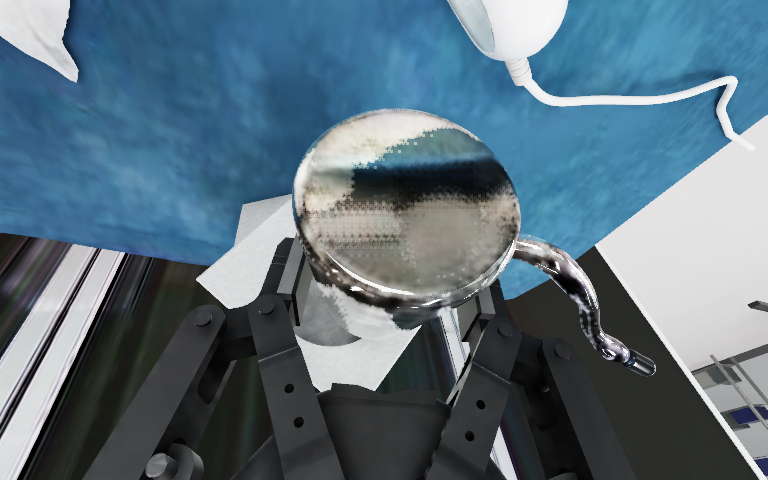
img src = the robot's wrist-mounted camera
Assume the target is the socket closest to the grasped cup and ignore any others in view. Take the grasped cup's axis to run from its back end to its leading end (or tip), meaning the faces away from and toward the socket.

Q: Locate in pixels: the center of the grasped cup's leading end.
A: x=377, y=284

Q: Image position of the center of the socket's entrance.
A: x=334, y=285

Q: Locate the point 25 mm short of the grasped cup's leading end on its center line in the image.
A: x=383, y=267

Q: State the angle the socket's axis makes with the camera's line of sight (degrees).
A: 18

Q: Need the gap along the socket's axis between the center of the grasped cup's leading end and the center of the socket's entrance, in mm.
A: 17

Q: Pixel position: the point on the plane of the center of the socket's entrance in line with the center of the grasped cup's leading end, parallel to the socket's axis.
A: x=373, y=294

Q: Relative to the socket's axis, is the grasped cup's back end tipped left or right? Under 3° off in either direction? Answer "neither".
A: neither
